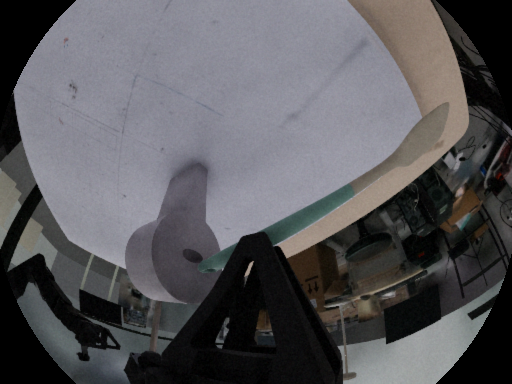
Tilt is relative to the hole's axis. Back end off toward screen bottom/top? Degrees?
Toward screen top, 12.5°
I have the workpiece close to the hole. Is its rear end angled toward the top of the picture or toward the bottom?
Top
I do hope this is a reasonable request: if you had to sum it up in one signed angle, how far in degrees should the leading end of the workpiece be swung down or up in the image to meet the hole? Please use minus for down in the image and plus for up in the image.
+12.5°
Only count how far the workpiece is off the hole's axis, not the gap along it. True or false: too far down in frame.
True
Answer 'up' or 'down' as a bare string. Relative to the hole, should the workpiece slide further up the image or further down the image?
up
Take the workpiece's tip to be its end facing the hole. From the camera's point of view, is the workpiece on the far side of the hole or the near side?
The near side
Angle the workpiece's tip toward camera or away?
away
